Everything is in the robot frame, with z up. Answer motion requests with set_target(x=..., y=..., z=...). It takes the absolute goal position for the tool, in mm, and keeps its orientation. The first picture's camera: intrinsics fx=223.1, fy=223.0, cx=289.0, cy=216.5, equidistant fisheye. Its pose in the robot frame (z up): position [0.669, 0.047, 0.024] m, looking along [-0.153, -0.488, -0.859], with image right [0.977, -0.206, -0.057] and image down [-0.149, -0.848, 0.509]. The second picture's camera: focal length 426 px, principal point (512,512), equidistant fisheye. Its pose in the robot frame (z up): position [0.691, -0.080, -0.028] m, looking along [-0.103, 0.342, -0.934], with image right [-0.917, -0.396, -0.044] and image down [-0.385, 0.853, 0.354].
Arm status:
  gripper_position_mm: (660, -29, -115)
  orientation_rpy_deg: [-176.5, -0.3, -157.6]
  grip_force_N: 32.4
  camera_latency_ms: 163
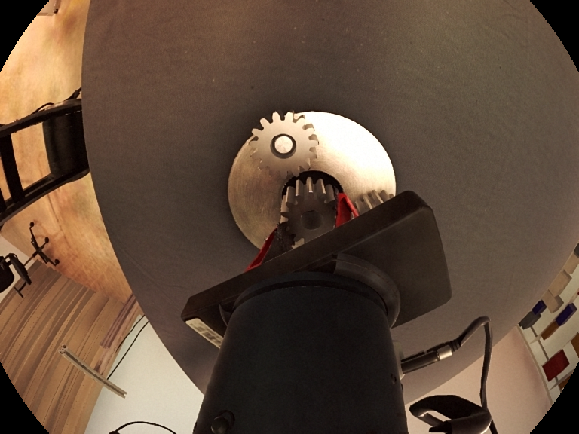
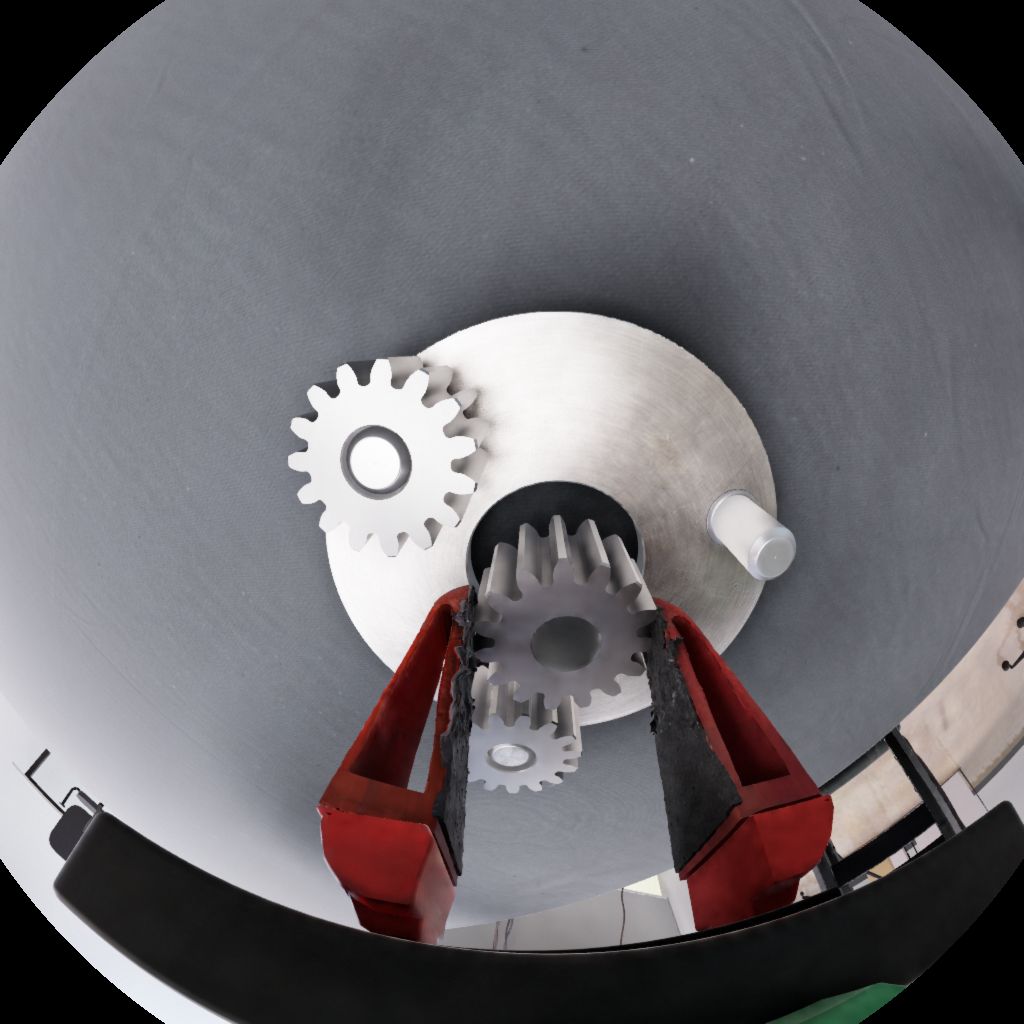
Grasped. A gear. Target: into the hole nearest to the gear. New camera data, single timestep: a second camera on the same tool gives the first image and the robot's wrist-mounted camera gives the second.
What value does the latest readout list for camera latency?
163 ms
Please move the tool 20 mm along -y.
set_target(x=660, y=-49, z=-115)
